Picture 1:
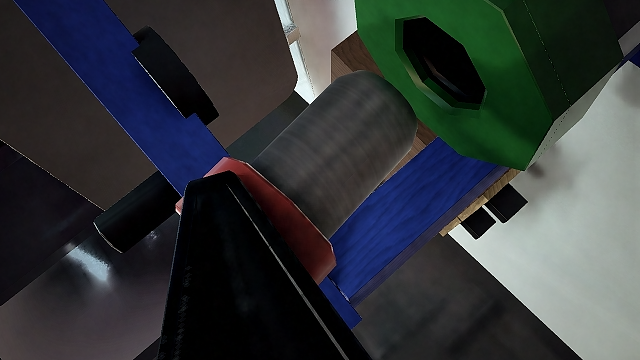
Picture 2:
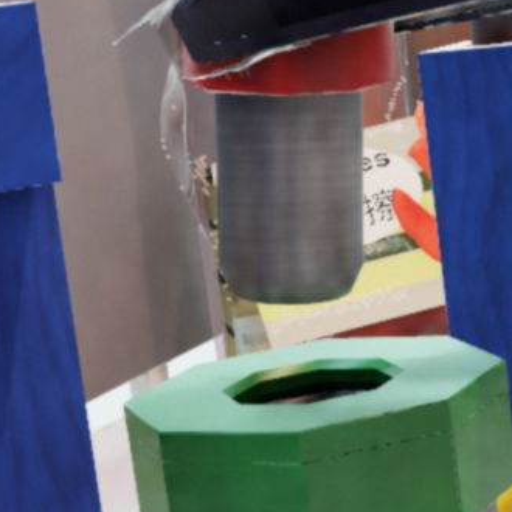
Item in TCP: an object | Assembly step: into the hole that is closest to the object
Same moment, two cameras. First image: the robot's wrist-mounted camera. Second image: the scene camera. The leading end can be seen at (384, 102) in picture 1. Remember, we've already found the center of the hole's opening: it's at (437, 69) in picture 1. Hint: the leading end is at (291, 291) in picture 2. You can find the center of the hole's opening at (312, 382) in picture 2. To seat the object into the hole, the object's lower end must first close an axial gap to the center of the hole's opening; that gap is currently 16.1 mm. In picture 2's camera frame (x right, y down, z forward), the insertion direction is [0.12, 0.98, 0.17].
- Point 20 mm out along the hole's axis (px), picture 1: (378, 118)
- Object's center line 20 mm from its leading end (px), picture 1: (330, 159)
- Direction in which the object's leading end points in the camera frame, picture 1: [0.67, -0.71, 0.22]
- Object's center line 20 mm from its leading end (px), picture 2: (289, 177)
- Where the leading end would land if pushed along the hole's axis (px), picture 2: (303, 381)
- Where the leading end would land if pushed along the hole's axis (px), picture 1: (431, 63)
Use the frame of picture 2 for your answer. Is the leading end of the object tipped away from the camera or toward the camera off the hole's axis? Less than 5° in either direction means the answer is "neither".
neither
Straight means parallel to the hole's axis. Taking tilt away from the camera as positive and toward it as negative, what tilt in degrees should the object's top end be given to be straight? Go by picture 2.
+3°
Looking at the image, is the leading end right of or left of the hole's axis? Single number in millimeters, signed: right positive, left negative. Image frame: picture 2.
-2
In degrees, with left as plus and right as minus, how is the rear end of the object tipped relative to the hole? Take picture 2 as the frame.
-6°
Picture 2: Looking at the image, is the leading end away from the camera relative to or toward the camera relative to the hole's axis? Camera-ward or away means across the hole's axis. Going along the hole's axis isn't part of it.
Away
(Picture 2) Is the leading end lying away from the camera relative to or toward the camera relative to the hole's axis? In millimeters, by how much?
1 mm away
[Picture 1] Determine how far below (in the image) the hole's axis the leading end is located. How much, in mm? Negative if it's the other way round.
-2
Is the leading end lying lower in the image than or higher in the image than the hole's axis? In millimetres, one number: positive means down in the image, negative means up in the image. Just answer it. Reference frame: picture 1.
-2
